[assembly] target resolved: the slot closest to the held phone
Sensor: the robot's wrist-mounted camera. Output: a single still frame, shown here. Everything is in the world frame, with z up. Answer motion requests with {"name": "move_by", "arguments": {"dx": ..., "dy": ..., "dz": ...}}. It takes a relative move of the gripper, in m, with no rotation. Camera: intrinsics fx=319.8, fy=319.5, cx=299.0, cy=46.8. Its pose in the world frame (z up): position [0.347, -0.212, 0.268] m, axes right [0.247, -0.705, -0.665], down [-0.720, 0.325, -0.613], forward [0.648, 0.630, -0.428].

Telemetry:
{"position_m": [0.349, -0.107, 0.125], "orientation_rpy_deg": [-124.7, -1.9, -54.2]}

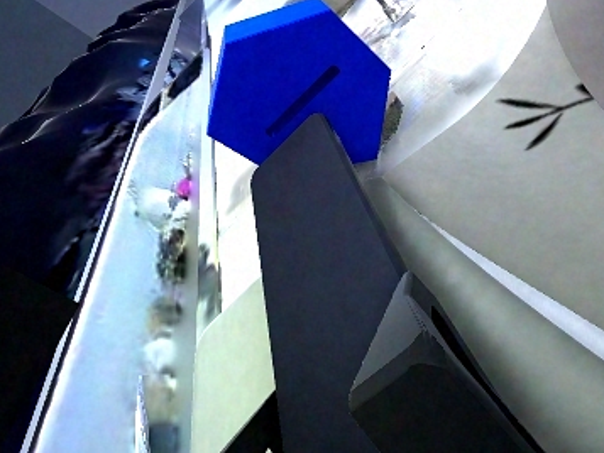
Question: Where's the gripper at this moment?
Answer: [0.349, -0.107, 0.125]
